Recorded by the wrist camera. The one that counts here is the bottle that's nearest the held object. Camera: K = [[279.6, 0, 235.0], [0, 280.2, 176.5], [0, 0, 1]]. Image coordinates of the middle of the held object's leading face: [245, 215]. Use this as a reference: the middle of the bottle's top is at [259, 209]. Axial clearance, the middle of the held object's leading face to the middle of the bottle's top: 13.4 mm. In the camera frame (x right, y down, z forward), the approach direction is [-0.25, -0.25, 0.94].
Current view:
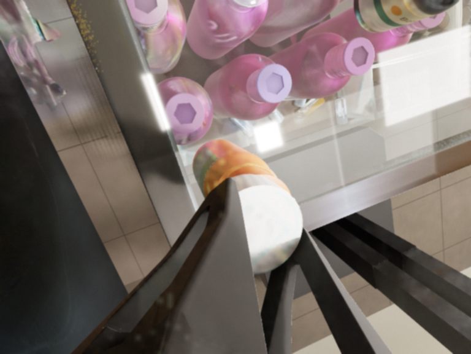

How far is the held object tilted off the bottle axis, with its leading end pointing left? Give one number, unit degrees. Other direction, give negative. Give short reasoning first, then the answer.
Leading end at [245, 215]
10 mm back along its center line: [251, 223]
If it were straight, that would be at [251, 223]
The difference has a component of 0.3 px right
At about 2.13 px/mm, that's 0.3 / 2.13 = 0.1 mm
Its back end leans asin(0.1 / 10) = 1° that way, so its leading end points left
So: +1
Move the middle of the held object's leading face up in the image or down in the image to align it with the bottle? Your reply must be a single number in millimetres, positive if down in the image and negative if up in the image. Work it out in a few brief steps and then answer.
Leading end at [245, 215], bottle at [259, 209]
Gap along the axis ≈ 13.4 mm
Pushed straight on, it lands at [238, 205]
Its miss has a component of 5.5 px up in the image
Scale that way ≈ 1.76 px/mm
Offset = 5.5 / 1.76 = 3.1 mm
So: +3.1
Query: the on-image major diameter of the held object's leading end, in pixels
86 px
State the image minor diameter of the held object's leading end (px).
76 px
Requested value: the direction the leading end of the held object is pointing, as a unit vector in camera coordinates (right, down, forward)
[-0.26, -0.25, 0.93]
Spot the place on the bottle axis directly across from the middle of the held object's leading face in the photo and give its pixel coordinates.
[268, 218]
